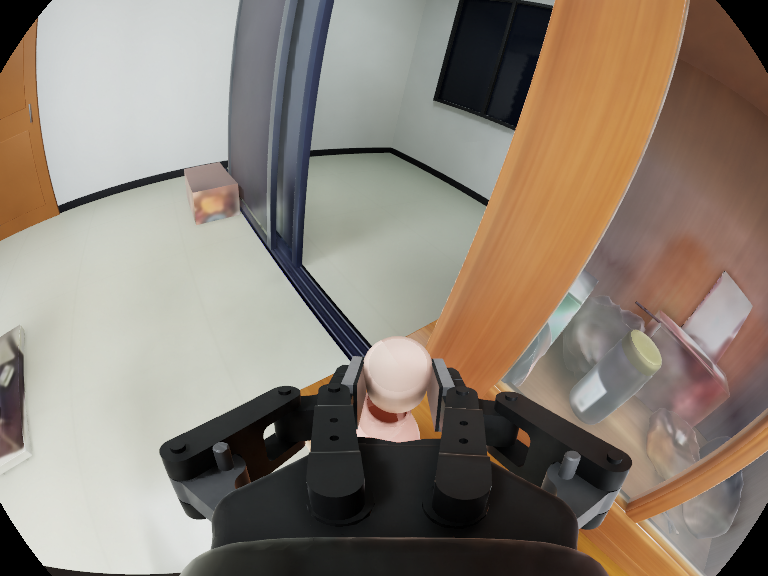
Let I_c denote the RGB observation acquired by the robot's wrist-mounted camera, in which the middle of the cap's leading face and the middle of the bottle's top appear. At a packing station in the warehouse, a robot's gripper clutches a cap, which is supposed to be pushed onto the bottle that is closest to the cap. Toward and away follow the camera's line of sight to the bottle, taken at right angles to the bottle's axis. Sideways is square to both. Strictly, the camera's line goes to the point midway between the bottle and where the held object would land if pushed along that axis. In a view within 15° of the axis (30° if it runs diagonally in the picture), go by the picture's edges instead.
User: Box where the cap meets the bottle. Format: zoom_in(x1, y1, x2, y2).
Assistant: zoom_in(320, 310, 460, 450)
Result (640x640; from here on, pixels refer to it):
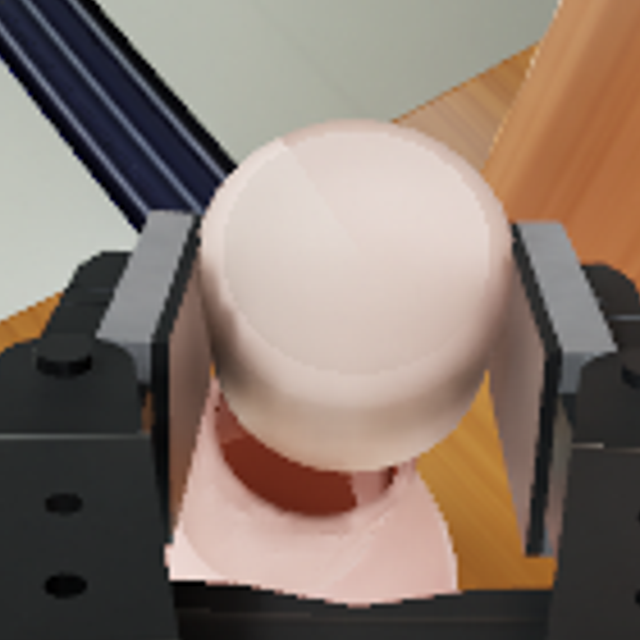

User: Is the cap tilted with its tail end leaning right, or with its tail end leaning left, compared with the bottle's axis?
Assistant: left

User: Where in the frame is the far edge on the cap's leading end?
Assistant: (397,222)

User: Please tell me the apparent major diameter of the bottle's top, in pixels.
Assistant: 224

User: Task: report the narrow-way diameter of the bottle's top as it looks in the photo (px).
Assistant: 190

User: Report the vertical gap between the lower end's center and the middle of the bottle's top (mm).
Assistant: 21

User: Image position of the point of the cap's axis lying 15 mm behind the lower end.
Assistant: (353,293)

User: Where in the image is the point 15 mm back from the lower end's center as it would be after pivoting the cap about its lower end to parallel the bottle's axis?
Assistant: (380,271)

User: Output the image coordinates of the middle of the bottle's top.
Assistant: (311,428)

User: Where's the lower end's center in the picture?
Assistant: (350,339)

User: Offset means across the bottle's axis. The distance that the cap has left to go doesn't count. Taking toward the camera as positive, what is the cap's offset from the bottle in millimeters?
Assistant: -1 mm

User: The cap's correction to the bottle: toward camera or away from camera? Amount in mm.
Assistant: Toward camera, 1 mm.

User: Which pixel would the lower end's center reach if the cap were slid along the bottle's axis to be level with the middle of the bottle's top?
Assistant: (313,419)

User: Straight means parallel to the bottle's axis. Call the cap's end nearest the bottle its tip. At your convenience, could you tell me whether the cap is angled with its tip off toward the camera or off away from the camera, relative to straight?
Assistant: Away

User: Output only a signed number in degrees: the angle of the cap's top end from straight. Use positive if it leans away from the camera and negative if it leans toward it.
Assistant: -15.0

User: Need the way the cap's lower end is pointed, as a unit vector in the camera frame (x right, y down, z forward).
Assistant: [0.01, 0.62, 0.79]

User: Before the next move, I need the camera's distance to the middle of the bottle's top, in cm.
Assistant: 18.7 cm
